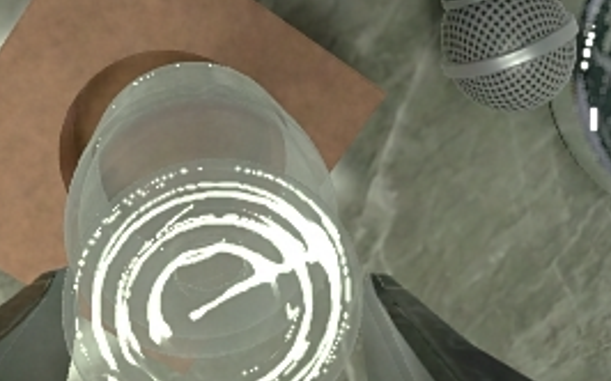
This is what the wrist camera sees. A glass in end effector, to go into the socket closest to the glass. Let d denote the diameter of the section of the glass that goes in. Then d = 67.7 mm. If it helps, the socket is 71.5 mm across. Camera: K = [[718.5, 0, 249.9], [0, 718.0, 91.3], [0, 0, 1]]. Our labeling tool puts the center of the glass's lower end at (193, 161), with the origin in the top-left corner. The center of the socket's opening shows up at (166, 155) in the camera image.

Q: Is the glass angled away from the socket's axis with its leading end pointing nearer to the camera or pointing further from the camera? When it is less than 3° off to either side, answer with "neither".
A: neither
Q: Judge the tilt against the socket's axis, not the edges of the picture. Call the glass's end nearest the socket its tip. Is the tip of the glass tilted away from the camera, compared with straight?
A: Yes
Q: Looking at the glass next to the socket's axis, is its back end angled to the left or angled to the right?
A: right
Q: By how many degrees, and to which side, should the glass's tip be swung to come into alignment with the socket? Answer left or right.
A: 2 degrees, right
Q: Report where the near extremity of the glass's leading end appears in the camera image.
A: (201, 61)
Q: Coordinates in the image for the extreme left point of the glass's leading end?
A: (91, 155)
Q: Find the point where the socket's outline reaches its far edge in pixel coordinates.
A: (159, 255)
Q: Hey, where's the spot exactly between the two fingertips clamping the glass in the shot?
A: (216, 256)
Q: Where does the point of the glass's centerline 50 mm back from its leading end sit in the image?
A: (200, 204)
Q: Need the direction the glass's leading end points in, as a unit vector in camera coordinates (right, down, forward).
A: [-0.11, -0.14, 0.98]
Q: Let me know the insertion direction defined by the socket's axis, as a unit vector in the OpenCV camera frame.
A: [-0.08, -0.18, 0.98]
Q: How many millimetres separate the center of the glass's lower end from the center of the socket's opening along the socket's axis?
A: Can't tell exactly at this size: roughly 0 to 5 mm. A closer look would help.
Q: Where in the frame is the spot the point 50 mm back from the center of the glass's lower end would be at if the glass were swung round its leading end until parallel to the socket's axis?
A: (193, 211)
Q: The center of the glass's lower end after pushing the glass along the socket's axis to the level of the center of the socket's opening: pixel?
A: (193, 159)
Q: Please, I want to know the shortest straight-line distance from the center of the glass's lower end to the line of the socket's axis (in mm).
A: 9 mm
